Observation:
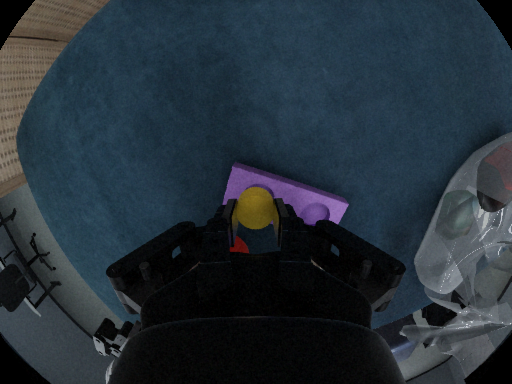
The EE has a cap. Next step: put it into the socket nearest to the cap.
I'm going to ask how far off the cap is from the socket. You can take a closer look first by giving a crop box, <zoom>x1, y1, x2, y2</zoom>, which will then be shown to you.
<zoom>210, 120, 310, 220</zoom>
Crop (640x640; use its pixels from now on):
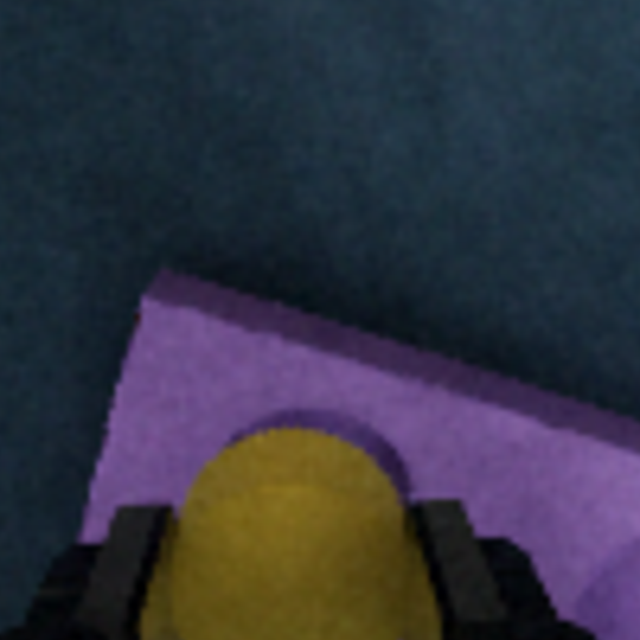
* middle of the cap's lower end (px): [292, 533]
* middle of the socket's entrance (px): [310, 506]
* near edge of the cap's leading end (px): [310, 428]
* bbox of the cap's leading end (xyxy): [179, 426, 405, 632]
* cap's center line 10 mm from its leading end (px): [291, 567]
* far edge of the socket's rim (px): [293, 596]
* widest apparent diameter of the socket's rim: 210 px
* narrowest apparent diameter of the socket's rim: 189 px
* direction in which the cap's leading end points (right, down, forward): [0.01, -0.37, 0.93]
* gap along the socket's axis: 29.7 mm
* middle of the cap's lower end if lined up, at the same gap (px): [294, 599]
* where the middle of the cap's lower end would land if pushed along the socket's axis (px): [308, 447]
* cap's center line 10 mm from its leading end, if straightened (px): [285, 568]
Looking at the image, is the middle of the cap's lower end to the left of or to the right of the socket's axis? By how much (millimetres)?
left, 1.8 mm
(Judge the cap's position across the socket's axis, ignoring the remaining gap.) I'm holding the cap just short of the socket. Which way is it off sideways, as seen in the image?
Left.
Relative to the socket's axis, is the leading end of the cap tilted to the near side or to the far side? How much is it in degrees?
far side, 2 degrees
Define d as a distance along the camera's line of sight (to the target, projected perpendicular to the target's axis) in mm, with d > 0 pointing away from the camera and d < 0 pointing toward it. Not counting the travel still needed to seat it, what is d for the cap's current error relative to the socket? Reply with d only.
-9.6
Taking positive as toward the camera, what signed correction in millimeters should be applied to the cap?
-9.6 mm
